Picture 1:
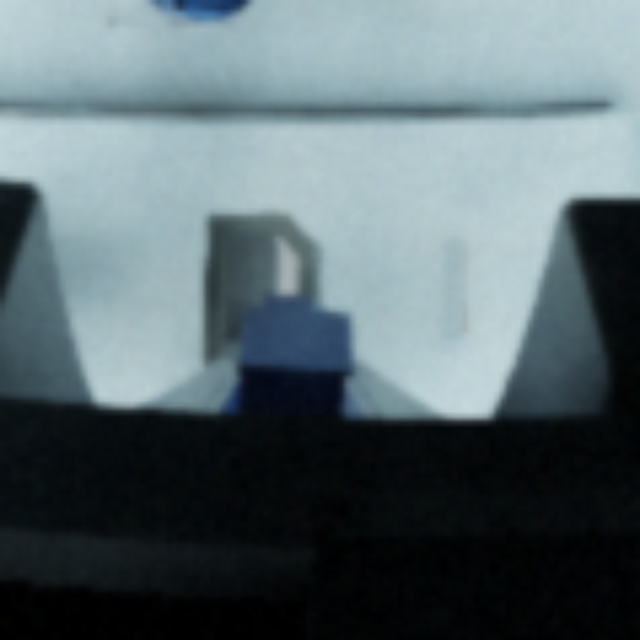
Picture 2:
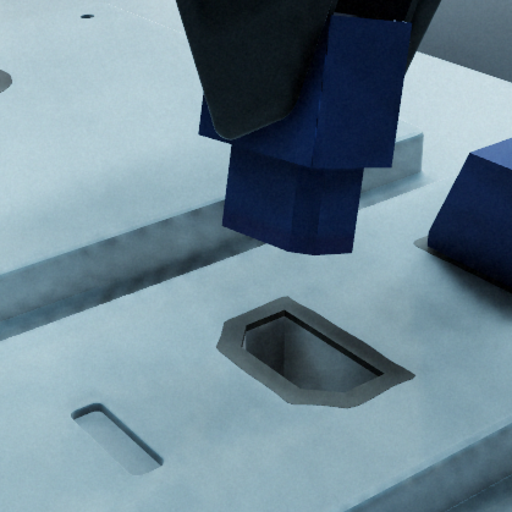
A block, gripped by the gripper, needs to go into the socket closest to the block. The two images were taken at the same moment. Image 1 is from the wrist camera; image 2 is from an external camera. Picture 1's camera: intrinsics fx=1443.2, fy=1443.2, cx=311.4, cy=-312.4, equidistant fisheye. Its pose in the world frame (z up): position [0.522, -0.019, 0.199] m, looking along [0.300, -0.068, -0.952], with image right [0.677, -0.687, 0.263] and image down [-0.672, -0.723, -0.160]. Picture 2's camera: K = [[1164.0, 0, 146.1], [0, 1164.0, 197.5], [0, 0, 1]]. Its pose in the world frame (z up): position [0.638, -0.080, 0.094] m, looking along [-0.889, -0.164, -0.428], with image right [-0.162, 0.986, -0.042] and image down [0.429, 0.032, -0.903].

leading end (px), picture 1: [293, 356]
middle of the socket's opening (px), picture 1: [262, 300]
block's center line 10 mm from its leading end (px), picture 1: [292, 389]
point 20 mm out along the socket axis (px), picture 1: [301, 340]
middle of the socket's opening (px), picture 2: [301, 353]
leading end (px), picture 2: [279, 237]
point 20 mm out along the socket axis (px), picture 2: [304, 205]
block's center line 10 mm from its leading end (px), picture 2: [290, 154]
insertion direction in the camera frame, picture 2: [0.04, 0.90, 0.43]
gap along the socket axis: 14.6 mm
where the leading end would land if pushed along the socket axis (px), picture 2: [279, 342]
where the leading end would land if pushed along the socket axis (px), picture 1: [265, 325]
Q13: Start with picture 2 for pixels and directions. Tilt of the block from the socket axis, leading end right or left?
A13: left
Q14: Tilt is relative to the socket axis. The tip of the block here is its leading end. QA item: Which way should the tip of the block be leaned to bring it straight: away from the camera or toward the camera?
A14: The tip should be leaned 15.4° away from the camera.
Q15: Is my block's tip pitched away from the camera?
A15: No.
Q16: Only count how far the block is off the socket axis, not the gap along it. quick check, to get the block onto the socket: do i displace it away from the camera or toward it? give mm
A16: toward the camera, 2.4 mm
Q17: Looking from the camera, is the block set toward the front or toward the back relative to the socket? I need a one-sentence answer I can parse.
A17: It is set toward the back.
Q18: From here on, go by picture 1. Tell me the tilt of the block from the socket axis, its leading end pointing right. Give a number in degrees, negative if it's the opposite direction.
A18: 15.2
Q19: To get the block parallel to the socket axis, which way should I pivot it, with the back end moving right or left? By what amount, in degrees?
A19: 15.2° right
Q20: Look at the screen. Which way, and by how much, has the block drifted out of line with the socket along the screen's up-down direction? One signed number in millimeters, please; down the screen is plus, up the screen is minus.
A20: +3.6 mm
